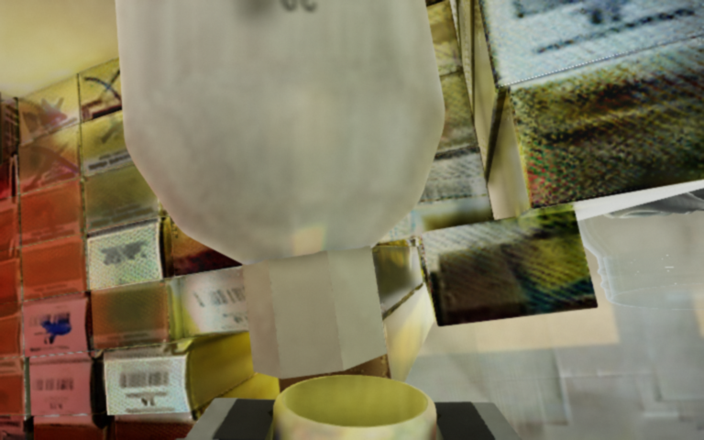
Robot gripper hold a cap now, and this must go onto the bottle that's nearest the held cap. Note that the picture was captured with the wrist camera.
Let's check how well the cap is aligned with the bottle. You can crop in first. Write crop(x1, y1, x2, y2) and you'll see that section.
crop(150, 110, 480, 440)
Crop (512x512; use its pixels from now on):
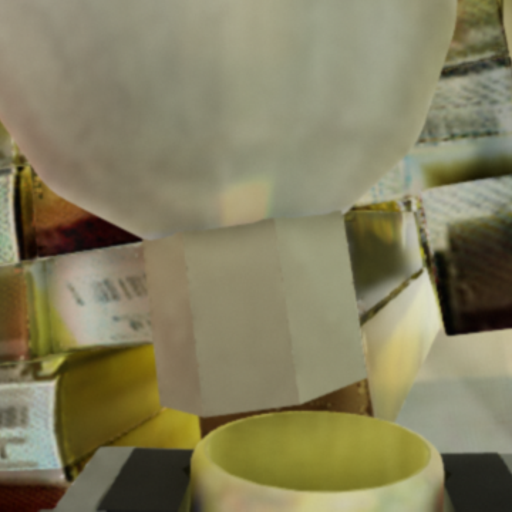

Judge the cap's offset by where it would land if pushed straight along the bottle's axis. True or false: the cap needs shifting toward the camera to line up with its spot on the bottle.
True

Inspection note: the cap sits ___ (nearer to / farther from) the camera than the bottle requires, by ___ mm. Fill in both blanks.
Farther from, 2.2 mm

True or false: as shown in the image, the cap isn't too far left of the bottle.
True

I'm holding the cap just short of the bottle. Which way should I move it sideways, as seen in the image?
Left.

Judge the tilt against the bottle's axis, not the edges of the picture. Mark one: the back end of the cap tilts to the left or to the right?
left

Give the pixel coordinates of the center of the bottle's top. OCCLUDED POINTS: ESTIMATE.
[269, 381]

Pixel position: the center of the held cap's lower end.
[317, 444]

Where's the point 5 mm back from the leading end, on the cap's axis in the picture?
[316, 482]

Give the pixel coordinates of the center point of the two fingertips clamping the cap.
[315, 492]

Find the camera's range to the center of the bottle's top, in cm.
8.1 cm

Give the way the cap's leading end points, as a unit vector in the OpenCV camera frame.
[0.02, -0.99, 0.13]

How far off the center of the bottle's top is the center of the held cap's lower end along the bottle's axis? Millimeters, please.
9.8 mm

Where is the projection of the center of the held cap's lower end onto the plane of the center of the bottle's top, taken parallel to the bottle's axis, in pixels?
[306, 370]
